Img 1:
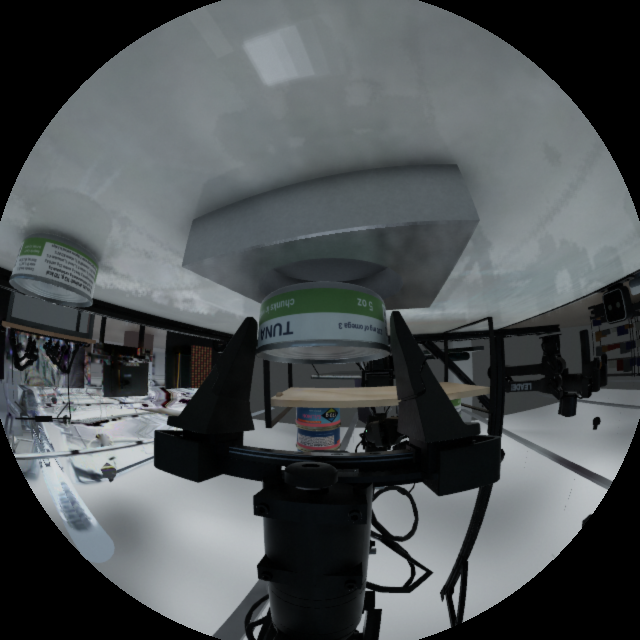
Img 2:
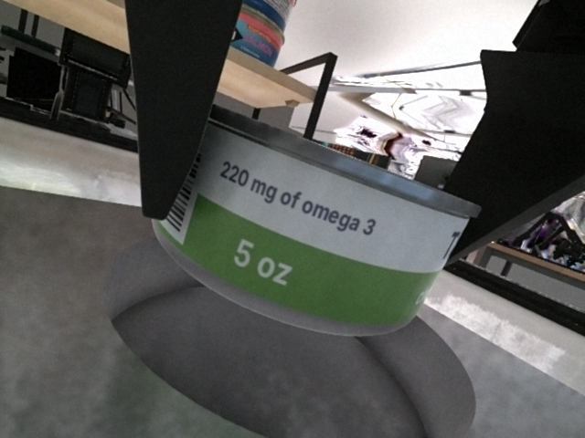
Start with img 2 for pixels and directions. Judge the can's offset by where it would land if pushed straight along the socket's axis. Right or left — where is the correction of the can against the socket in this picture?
Right
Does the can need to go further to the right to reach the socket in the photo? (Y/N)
Y
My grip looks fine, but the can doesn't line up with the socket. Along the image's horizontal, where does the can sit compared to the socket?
To the left of it.
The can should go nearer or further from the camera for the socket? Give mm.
Nearer, 21 mm.
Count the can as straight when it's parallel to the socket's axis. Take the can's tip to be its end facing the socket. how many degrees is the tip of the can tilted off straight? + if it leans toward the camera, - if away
-5°
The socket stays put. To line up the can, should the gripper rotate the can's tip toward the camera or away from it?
Rotate the tip 5° toward the camera.
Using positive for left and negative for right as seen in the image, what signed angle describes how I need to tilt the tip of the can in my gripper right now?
-2°
